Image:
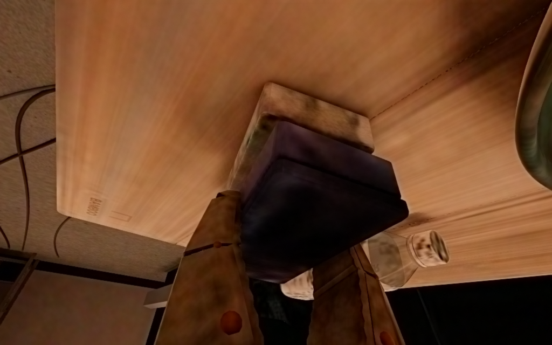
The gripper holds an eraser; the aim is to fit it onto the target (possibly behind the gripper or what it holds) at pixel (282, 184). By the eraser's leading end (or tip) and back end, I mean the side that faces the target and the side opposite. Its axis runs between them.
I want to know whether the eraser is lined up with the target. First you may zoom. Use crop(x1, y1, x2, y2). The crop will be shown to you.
crop(130, 20, 420, 310)
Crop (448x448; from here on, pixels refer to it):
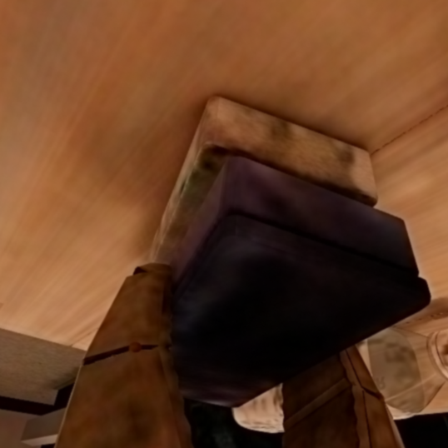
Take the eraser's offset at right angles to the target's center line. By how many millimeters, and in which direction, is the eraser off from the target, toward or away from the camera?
5 mm away from the camera
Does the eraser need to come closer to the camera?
Yes.
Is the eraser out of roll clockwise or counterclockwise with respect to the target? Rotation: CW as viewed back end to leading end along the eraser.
clockwise
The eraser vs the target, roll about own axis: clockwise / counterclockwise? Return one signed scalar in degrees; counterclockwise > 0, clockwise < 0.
-2
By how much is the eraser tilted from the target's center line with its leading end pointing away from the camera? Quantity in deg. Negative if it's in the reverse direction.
4
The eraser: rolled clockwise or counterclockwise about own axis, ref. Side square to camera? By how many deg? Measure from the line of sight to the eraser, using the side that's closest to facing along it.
22 deg clockwise
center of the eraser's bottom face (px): (235, 286)
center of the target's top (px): (236, 254)
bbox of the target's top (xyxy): [140, 140, 385, 313]
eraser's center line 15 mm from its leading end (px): (233, 320)
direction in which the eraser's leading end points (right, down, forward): [0.08, -0.78, 0.63]
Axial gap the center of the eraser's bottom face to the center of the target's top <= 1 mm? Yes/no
no
